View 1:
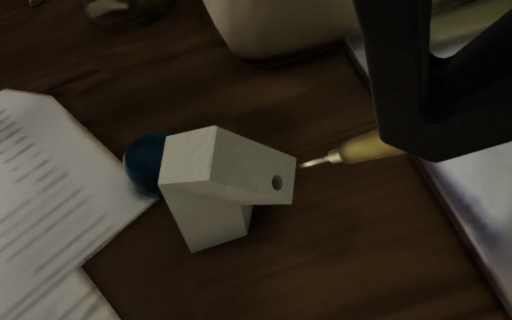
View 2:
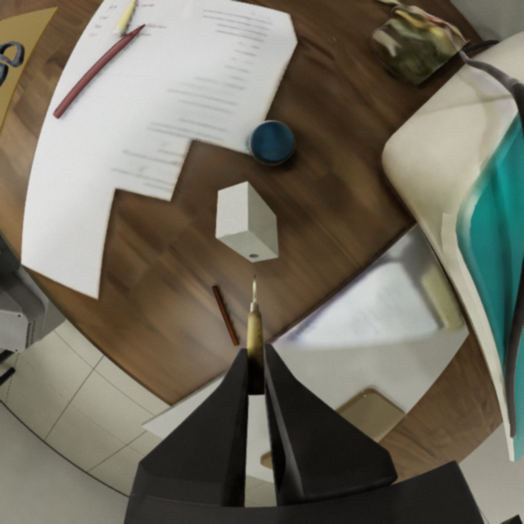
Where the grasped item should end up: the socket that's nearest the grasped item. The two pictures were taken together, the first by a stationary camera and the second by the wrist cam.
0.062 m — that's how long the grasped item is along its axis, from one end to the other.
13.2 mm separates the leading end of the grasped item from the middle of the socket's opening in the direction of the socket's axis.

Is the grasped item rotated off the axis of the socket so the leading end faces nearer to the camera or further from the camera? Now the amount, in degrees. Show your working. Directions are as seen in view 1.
Leading end at x=295, y=167
30 mm back along its center line: x=368, y=146
If it were straight, that would be at x=380, y=159
The difference has a component of 8.4 px nearer to the camera
At about 1.88 px/mm, that's 8.4 / 1.88 = 4.5 mm
Its back end leans asin(4.5 / 30) = 9° that way, so its leading end points further from the camera
Answer: further, 9°
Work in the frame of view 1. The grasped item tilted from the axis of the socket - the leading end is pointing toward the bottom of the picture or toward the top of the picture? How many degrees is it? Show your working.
Leading end at x=295, y=167
30 mm back along its center line: x=368, y=146
If it were straight, that would be at x=380, y=159
The difference has a component of 13.5 px toward the top of the picture
At about 3.71 px/mm, that's 13.5 / 3.71 = 3.6 mm
Its back end leans asin(3.6 / 30) = 7° that way, so its leading end points toward the bottom of the picture
Answer: down, 7°
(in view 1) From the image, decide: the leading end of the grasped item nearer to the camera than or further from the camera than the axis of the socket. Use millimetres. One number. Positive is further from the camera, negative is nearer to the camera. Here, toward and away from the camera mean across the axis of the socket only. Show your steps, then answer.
View 1: leading end at x=295, y=167, socket at x=277, y=182
View 2: leading end at x=254, y=274, socket at x=254, y=255
Let g be the gap along the axis, d the offset away from view 1's camera, and s the offset downward in view 1
s ≈ -4.6 mm
In view 1 it looks 6.3 mm out along the axis: 0.74 g + 0.67 d + 0.01 s = 6.3
In view 2 it looks 0.0 mm across the axis (right is positive): 0.66 d - 0.75 s = 0.0
Solving: g = 13.3 mm, d = -5.2 mm
Answer: -5.2
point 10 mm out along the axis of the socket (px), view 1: x=299, y=181
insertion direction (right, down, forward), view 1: [-0.70, 0.09, 0.71]
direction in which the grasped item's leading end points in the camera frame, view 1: [-0.57, 0.20, 0.79]
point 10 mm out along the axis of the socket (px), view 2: x=254, y=272
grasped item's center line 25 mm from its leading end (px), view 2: x=255, y=319
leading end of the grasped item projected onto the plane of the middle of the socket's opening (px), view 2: x=254, y=251
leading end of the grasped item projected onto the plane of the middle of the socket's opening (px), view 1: x=266, y=170
